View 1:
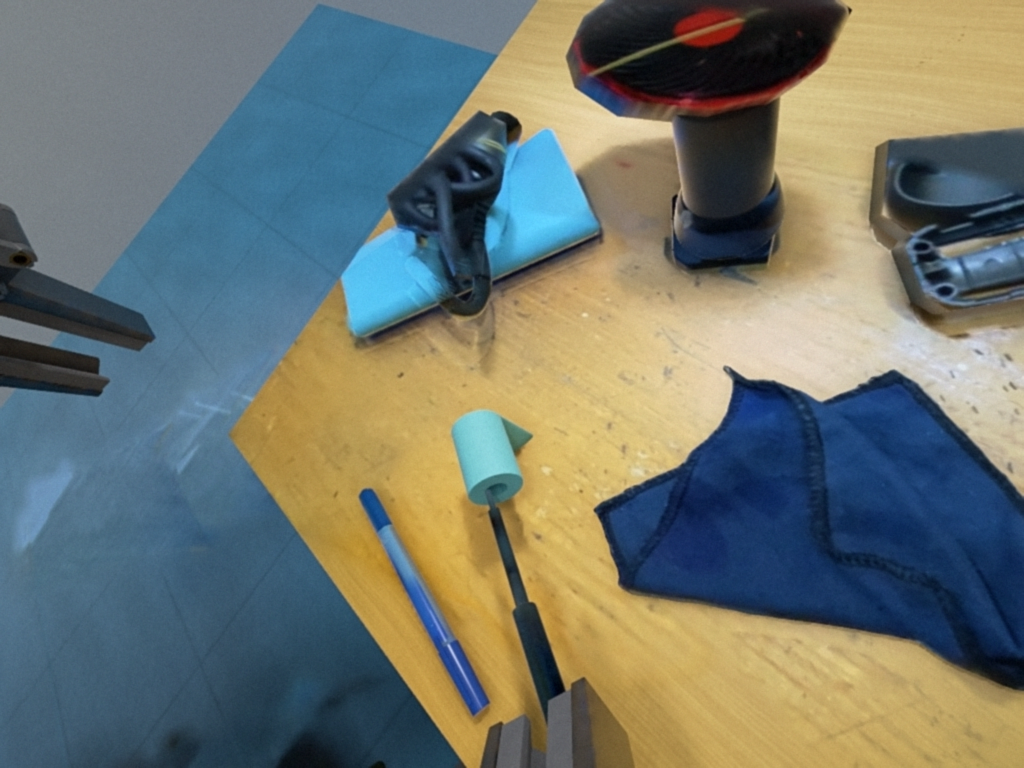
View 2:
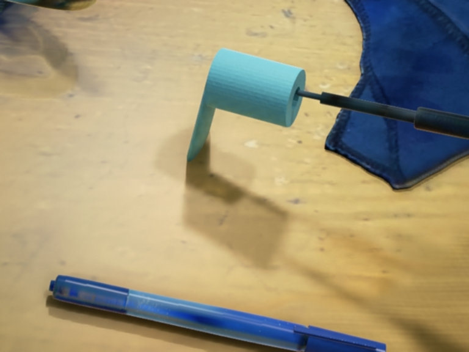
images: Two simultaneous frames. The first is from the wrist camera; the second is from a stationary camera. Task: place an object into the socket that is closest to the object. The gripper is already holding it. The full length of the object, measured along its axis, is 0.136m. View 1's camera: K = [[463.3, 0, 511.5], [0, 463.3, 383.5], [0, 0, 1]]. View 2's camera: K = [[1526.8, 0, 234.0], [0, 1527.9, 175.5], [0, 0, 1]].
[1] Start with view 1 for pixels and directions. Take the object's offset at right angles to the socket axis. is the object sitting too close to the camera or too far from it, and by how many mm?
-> too close to the camera, 4.1 mm

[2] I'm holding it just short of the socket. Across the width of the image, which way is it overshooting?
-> To the left.

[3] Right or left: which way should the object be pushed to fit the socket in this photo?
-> It should be pushed to the right.

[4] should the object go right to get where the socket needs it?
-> yes

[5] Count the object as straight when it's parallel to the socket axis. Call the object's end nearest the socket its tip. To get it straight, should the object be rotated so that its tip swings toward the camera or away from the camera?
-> Toward the camera

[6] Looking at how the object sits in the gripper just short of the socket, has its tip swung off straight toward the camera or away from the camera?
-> Its tip has swung 3.3° away from the camera.

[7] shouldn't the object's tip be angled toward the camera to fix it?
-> yes
